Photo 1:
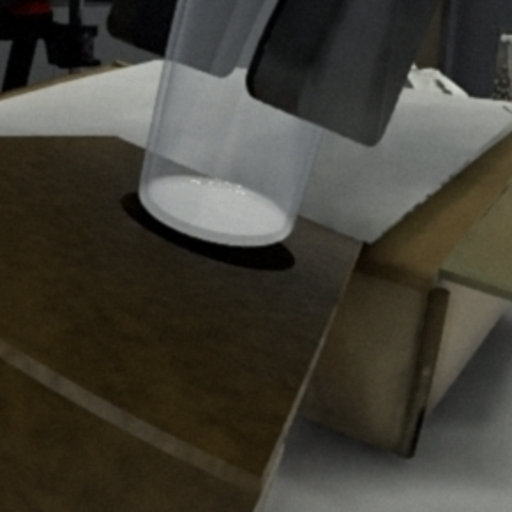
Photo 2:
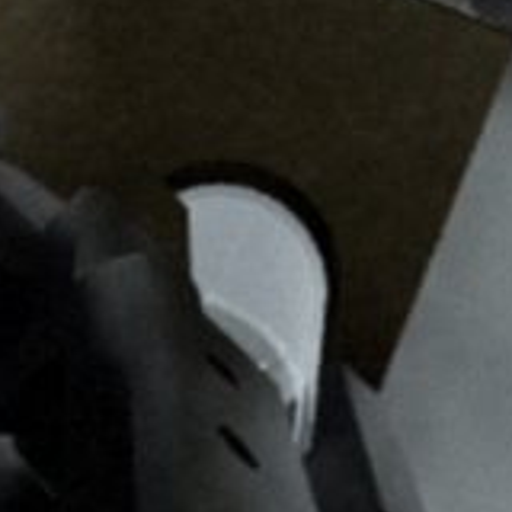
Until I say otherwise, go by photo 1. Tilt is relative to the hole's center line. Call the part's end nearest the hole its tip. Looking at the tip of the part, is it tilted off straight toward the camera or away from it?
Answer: Away
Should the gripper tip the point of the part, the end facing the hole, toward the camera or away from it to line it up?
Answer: Toward the camera
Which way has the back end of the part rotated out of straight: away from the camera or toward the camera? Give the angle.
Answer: Toward the camera, 8°
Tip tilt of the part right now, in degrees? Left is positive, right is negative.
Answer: -6°
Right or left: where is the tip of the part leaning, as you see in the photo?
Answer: right
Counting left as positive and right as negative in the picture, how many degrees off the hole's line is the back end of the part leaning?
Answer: 6°
